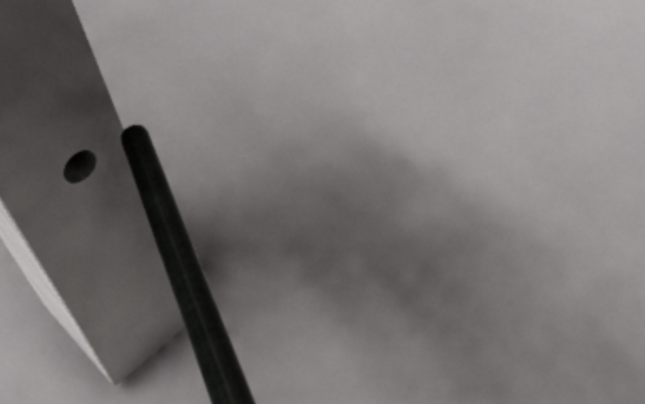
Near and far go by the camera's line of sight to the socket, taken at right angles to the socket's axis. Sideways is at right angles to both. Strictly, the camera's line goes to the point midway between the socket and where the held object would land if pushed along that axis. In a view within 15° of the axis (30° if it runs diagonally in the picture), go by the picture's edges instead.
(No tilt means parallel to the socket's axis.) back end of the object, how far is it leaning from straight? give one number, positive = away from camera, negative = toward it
-7°
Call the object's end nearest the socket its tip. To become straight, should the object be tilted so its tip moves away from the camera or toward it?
It should be tilted so its tip moves toward the camera.
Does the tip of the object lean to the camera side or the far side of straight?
It leans to the far side, by 7°.
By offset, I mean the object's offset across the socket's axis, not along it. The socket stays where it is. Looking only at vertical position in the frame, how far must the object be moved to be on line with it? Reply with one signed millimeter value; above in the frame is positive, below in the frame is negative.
-8.4 mm
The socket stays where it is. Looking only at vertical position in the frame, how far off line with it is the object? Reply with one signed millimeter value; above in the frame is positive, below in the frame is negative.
+8.4 mm
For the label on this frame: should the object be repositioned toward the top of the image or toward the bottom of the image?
Bottom
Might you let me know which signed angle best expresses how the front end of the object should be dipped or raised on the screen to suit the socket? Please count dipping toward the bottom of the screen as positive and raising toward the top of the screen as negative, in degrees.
+21°
